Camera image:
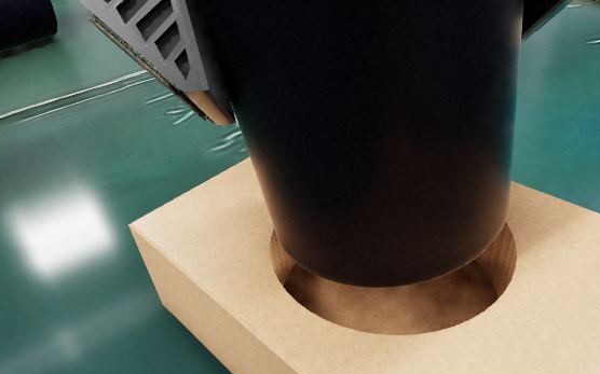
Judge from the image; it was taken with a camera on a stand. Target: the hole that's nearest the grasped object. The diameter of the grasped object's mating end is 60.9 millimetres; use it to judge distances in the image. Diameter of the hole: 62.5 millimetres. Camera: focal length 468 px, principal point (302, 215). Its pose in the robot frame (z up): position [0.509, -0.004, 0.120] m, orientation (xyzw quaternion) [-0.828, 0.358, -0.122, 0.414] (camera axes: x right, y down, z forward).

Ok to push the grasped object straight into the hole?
No. Tilt the grasped object's top 7° to the right, pivoting on its lower end. Move the grasped object 0.9 mm to the right and 7.8 mm nearer to the camera. Then slide it straight in.

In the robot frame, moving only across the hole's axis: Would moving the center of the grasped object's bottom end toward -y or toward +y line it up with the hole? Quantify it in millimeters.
5.4 mm -y

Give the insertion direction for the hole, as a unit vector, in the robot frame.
[0.00, 0.00, -1.00]

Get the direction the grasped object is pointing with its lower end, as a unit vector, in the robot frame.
[0.09, -0.09, -0.99]

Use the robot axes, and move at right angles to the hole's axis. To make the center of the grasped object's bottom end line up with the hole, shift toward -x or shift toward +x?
-x

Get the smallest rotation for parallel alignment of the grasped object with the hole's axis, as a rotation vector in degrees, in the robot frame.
[5, 5, 0]
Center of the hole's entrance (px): (387, 236)
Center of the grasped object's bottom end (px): (385, 203)
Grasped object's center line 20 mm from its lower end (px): (376, 139)
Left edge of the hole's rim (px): (272, 232)
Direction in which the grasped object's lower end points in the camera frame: [0.22, 0.76, 0.61]
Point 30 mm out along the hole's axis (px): (390, 136)
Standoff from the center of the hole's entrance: 5.1 mm
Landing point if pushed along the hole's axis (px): (385, 217)
